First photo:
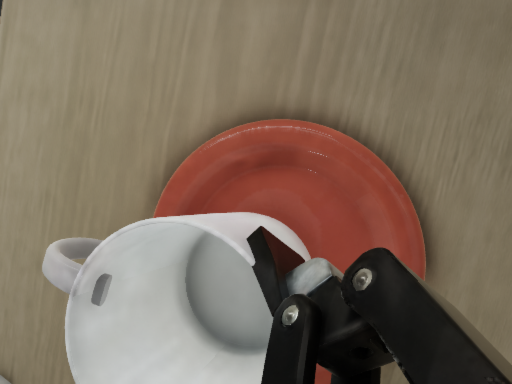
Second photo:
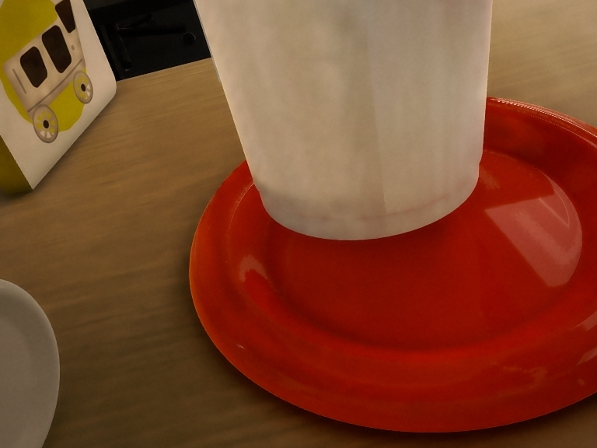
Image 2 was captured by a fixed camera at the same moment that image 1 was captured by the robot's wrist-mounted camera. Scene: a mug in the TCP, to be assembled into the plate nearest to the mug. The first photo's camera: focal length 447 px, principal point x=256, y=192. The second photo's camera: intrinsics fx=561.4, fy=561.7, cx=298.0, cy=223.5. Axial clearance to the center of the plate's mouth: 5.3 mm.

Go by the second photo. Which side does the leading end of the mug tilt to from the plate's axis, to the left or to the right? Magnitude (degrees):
0°
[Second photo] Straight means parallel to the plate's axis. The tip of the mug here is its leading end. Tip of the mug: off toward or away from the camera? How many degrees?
Toward, 4°
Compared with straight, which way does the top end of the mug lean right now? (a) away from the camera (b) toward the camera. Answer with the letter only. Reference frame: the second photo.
a
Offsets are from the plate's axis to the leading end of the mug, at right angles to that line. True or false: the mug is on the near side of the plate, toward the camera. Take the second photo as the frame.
False
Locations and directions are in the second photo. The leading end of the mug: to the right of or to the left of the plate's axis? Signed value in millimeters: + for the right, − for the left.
-12.5
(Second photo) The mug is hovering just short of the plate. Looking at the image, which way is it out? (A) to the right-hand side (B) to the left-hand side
B
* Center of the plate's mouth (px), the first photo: x=276, y=262
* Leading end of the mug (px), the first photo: x=249, y=280
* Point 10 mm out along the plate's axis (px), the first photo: x=273, y=267
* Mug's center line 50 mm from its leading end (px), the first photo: x=211, y=309
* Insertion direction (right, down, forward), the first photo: [0.20, -0.06, 0.98]
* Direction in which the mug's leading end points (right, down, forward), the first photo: [0.27, -0.03, 0.96]
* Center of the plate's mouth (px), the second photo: x=412, y=201
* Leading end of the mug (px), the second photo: x=366, y=176
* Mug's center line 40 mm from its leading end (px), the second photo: x=349, y=44
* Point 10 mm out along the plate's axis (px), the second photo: x=410, y=173
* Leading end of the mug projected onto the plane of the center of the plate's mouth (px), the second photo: x=368, y=190
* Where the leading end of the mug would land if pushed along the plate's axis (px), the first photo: x=251, y=277
